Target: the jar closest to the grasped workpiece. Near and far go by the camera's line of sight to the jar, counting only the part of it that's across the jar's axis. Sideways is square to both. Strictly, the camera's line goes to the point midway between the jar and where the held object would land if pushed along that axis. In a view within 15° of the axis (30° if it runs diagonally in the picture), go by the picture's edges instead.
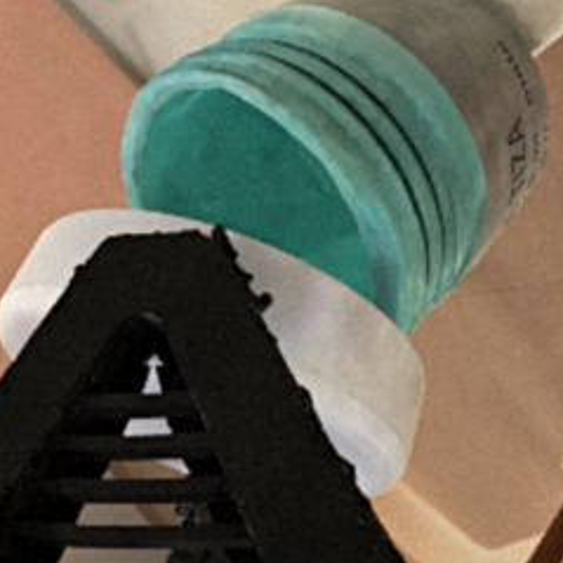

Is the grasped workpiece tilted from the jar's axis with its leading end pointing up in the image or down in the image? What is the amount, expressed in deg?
up, 25°
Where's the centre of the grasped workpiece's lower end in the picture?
[221, 340]
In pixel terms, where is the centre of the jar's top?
[240, 240]
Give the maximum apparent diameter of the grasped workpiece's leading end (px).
414 px
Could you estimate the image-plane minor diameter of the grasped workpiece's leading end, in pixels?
170 px
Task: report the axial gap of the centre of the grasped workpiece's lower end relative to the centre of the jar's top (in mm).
16.5 mm
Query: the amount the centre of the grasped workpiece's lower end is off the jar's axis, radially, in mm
11.7 mm
